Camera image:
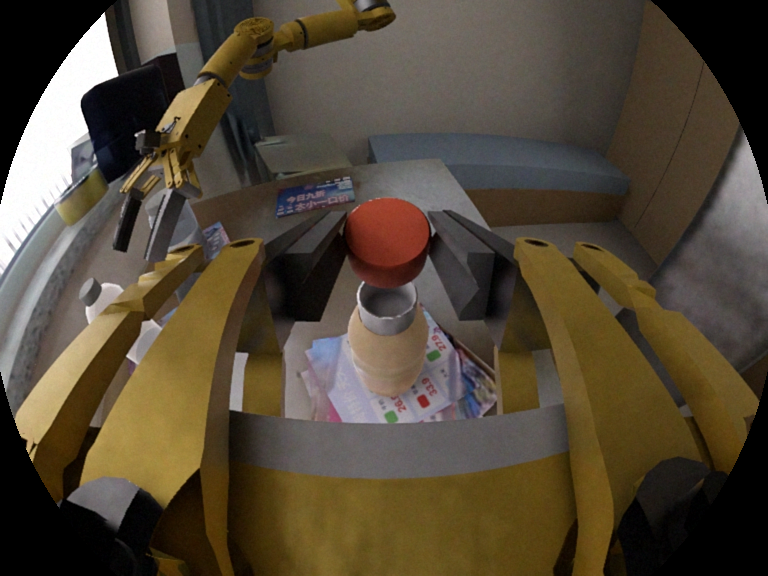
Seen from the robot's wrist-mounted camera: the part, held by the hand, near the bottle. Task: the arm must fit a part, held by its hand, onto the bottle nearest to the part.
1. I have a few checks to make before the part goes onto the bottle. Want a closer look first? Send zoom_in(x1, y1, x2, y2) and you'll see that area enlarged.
zoom_in(290, 170, 470, 350)
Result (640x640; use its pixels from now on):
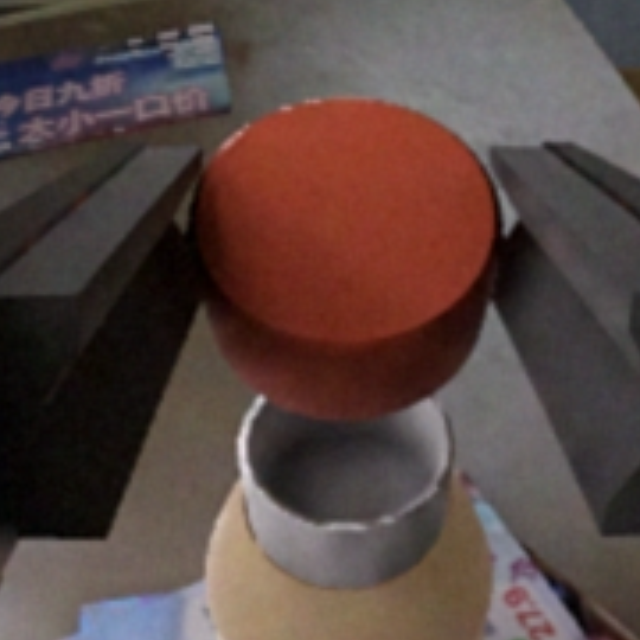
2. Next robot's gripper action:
Swing the part's tail end 15° away from the camera, pivoting on its lower end. Shift the part 2.5 mm towards the camera. Then push it straight on.
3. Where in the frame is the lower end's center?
(346, 290)
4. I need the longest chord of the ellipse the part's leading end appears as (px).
280 px
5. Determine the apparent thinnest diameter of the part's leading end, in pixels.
241 px
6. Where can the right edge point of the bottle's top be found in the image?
(456, 440)
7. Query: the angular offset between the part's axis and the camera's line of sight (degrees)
30°
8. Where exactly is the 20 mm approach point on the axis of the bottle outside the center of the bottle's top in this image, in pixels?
(346, 361)
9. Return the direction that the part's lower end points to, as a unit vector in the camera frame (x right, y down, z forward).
[0.02, 0.39, 0.92]
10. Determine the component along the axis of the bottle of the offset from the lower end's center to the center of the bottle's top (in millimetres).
32.4 mm
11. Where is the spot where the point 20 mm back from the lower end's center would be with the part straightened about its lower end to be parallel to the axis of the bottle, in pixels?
(345, 178)
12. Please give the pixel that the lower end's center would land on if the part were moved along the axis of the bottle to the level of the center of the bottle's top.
(348, 430)
